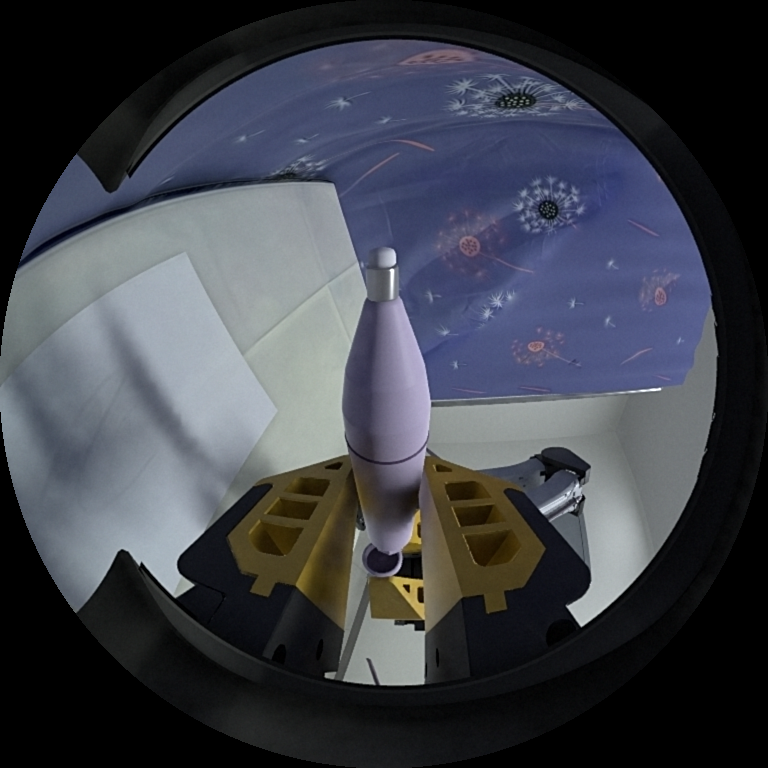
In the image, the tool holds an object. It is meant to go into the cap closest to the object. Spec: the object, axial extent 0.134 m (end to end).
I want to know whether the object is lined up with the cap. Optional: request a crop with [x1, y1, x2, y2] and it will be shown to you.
[340, 480, 450, 590]
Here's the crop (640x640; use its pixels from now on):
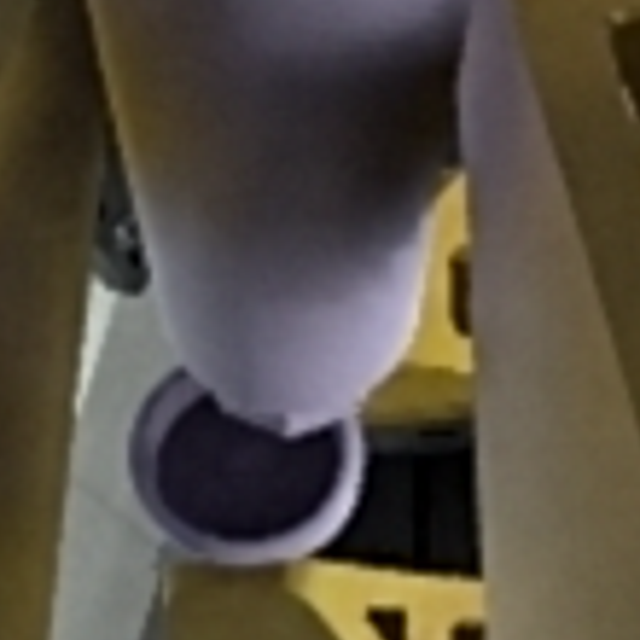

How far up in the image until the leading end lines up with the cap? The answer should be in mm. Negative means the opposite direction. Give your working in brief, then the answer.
Leading end at (291, 351), cap at (243, 449)
Gap along the axis ≈ 3.8 mm
Pushed straight in, it lands at (291, 360)
Its miss has a component of 89.1 px up in the image
Scale that way ≈ 9.99 px/mm
Offset = 89.1 / 9.99 = 8.9 mm
Final answer: -8.9

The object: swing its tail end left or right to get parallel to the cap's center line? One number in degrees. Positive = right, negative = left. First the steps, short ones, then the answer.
Leading end at (291, 351)
50 mm back along its center line: (284, 114)
If it were straight, that would be at (282, 172)
The difference has a component of 2.7 px right
At about 15.75 px/mm, that's 2.7 / 15.75 = 0.2 mm
Its tail end leans asin(0.2 / 50) = 0° that way
Final answer: 0

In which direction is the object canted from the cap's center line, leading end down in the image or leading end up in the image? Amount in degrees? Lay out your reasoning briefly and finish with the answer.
Leading end at (291, 351)
50 mm back along its center line: (284, 114)
If it were straight, that would be at (282, 172)
The difference has a component of 59.2 px up in the image
At about 14.19 px/mm, that's 59.2 / 14.19 = 4.2 mm
Its tail end leans asin(4.2 / 50) = 5° that way, so its leading end points down in the image
Final answer: Down, 5 deg
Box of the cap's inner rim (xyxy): [143, 358, 344, 542]
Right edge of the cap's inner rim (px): (345, 448)
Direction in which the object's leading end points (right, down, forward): [0.03, 0.79, 0.61]
